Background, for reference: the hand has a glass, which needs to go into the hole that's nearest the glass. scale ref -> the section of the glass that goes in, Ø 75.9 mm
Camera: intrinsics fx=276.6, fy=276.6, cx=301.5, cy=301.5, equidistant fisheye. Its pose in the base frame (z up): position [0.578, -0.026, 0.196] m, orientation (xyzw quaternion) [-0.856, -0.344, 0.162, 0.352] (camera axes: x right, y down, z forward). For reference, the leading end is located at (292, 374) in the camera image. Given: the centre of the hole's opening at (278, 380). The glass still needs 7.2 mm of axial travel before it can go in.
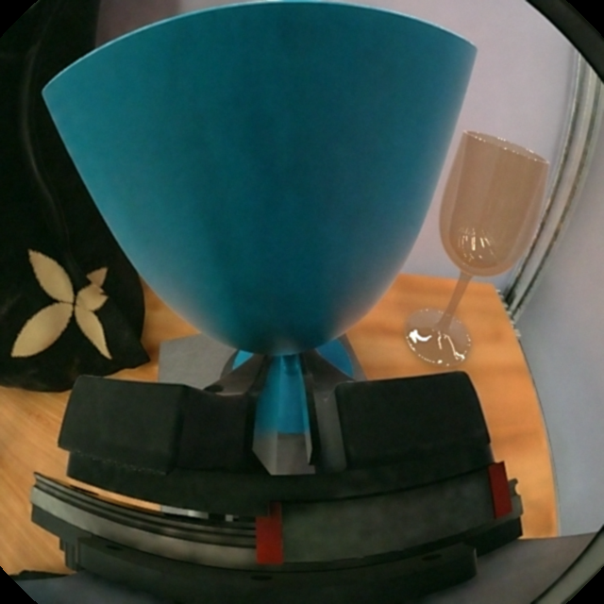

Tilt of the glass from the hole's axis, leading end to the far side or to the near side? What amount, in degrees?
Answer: far side, 9°

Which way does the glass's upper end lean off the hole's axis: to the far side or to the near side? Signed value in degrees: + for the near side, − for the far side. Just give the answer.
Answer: 9

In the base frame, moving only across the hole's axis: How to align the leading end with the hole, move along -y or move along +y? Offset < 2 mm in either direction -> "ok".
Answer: -y

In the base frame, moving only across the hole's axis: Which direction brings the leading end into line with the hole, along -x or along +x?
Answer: -x

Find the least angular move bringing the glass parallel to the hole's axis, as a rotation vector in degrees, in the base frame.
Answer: [-5, -7, 0]

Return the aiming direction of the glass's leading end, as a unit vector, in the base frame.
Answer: [-0.12, 0.10, -0.99]

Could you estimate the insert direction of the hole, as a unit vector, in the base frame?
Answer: [0.00, 0.00, -1.00]
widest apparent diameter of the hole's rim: 123 px
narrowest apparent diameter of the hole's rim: 105 px
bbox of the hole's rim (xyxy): [219, 333, 340, 439]
